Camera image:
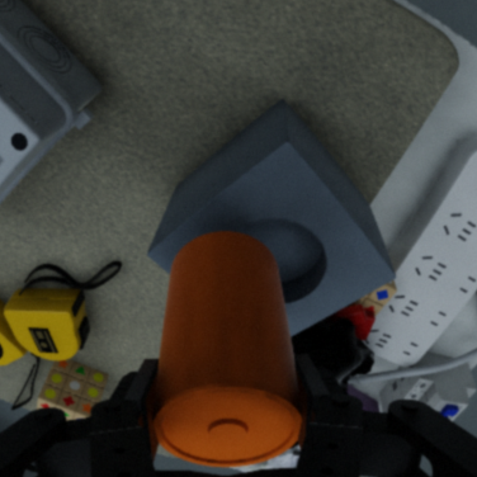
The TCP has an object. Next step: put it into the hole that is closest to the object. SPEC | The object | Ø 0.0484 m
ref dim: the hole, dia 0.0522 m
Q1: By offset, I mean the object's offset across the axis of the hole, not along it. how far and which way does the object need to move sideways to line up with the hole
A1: 22.6 mm right
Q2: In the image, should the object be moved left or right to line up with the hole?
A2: Right
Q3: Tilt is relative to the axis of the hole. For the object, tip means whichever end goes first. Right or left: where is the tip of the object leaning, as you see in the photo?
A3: left
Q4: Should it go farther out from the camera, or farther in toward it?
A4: Farther out from the camera, 6.8 mm.
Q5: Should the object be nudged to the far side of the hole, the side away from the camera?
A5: Yes
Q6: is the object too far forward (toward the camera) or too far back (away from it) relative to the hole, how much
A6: too far forward, 6.8 mm
